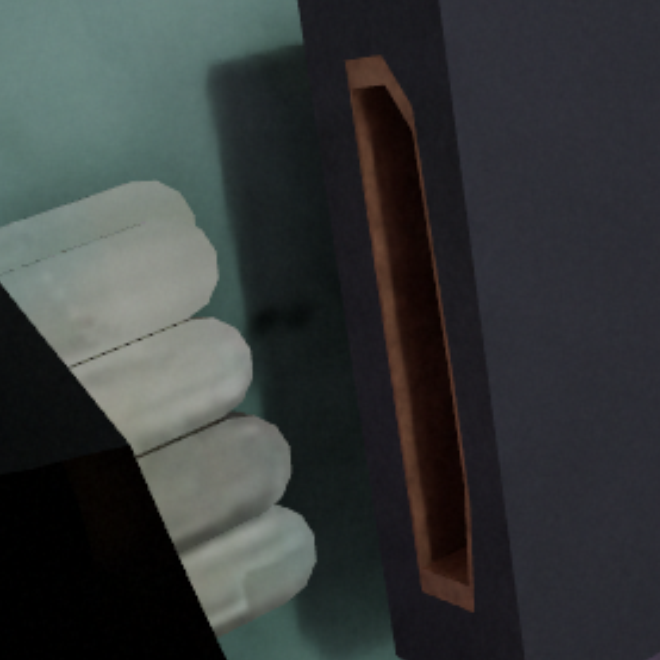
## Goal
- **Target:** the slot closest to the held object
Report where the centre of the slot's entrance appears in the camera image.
(415, 341)
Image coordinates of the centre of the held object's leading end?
(256, 376)
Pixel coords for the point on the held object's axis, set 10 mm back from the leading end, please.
(167, 415)
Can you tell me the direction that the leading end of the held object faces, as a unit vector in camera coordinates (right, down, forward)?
[0.87, -0.34, 0.36]
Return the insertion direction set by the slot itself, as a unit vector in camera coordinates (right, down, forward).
[0.82, -0.23, 0.52]
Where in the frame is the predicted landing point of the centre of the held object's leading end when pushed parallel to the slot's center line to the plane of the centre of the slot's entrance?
(319, 355)
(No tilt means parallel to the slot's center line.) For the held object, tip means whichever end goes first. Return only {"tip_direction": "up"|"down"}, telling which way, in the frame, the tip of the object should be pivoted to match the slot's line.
{"tip_direction": "down"}
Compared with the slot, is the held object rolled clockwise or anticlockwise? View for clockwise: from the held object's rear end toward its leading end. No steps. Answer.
Anticlockwise
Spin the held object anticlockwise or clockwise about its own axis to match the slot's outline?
Clockwise
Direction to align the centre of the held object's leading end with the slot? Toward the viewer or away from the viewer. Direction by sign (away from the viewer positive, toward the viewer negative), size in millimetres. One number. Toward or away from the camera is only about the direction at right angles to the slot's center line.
-15.4
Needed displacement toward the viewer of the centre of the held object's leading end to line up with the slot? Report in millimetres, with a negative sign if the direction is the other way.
15.4
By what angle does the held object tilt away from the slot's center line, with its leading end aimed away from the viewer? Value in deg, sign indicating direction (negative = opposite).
-11
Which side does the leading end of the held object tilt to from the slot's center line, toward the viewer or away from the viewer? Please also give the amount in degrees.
11° toward
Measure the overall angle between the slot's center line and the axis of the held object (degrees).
12
